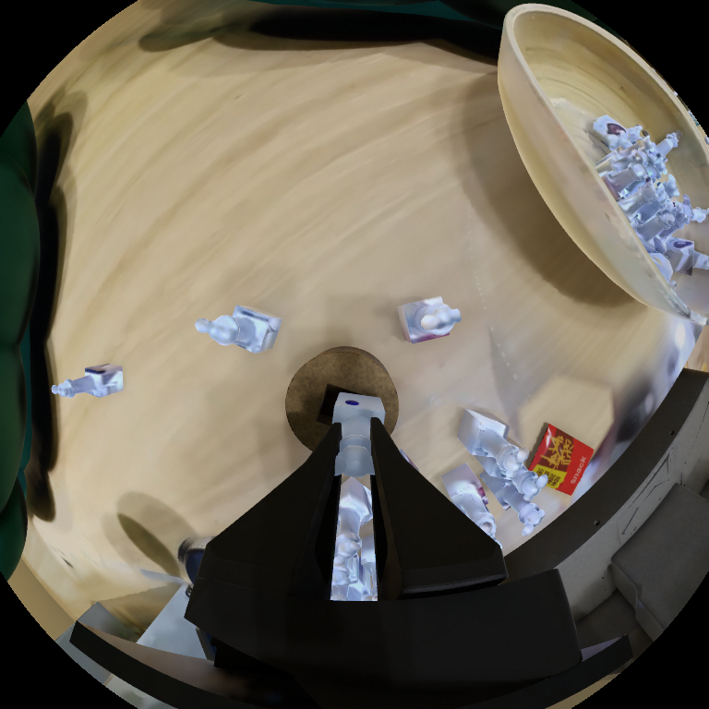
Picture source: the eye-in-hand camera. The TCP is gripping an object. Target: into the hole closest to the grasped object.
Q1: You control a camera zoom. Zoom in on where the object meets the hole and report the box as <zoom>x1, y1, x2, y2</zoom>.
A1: <zoom>300, 360, 450, 510</zoom>
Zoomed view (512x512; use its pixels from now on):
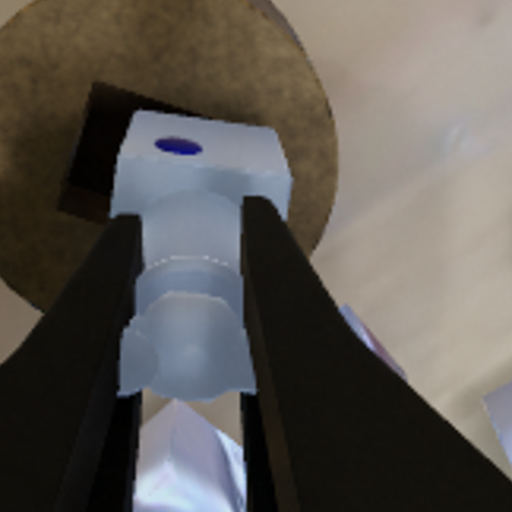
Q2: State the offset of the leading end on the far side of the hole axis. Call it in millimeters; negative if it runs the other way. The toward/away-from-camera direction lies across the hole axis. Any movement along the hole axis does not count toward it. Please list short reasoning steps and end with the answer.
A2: Leading end at (195, 186), hole at (141, 168)
Gap along the axis ≈ 1.8 mm
Pushed straight in, it lands at (196, 183)
Its miss has a component of 6.1 px away from the camera
Scale that way ≈ 5.52 px/mm
Offset = 6.1 / 5.52 = 1.1 mm
Answer: 1.1
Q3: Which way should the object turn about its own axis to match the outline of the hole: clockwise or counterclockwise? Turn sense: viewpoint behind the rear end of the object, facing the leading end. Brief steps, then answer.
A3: Across its leading end, its midline runs from (126, 176) to (265, 195)
Matched to the hole, that would run from (128, 164) to (262, 207)
So it's rolled about 10° counterclockwise
Answer: clockwise
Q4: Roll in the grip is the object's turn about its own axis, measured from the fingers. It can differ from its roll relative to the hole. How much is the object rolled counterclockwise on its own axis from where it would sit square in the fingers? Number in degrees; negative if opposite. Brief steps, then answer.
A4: Across its leading end, its midline runs from (126, 176) to (265, 195)
Square in the fingers, that would run from (125, 186) to (266, 186)
So it's rolled about 8° clockwise
Answer: -8
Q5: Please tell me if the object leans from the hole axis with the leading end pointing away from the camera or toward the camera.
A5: away
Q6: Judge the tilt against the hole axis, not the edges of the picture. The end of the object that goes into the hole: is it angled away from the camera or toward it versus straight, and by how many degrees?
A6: Away from the camera, 3°
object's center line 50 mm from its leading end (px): (191, 291)
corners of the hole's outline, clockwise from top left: (94, 78), (232, 124), (186, 253), (52, 208)
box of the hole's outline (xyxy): [52, 78, 232, 253]
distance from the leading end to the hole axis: 9.8 mm
